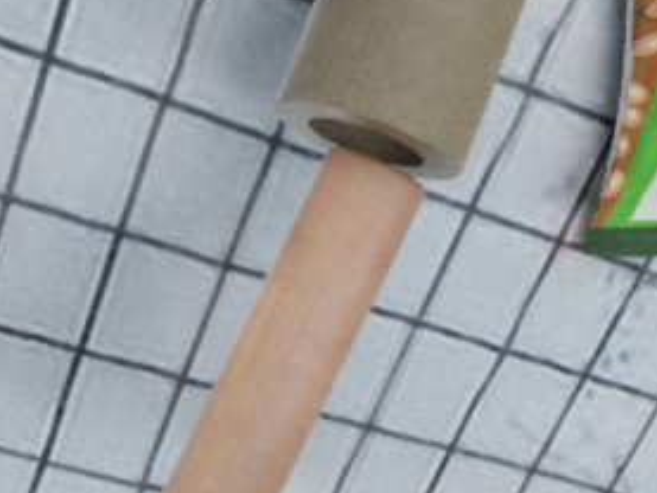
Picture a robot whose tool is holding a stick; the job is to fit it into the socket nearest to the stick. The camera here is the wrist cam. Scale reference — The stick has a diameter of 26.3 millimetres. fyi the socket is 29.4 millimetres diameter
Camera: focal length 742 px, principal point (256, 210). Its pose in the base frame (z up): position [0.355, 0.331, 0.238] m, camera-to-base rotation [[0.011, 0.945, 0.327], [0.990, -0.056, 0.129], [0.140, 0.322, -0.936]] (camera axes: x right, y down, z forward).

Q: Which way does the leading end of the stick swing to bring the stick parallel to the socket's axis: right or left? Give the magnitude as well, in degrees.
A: 5 degrees left
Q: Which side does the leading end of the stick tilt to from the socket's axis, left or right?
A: Right
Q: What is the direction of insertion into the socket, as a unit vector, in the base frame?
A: [-0.84, 0.42, -0.33]
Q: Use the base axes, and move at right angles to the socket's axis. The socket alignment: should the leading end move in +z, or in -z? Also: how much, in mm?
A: 2 mm +z
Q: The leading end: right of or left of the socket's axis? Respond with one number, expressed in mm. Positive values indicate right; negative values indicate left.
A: 5
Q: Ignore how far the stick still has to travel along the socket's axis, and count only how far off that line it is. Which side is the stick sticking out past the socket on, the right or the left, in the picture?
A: right
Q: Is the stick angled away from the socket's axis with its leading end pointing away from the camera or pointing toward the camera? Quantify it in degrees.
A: 4 degrees toward
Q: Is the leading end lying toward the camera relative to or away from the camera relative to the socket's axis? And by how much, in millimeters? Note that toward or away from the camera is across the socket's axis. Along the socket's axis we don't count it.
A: Unclear from this view: somewhere between 1 mm away and 12 mm away. I'd look again from closer, or from another side.
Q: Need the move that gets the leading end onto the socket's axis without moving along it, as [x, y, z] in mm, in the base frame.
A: [-3.7, -5.5, 2.4]
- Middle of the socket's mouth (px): (365, 143)
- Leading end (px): (379, 166)
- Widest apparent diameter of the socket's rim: 122 px
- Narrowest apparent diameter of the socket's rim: 28 px
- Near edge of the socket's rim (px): (369, 128)
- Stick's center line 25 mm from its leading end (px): (334, 257)
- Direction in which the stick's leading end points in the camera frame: [0.44, -0.90, 0.01]
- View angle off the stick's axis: 82 degrees
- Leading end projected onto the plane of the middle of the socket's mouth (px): (383, 154)
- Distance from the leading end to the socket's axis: 7 mm
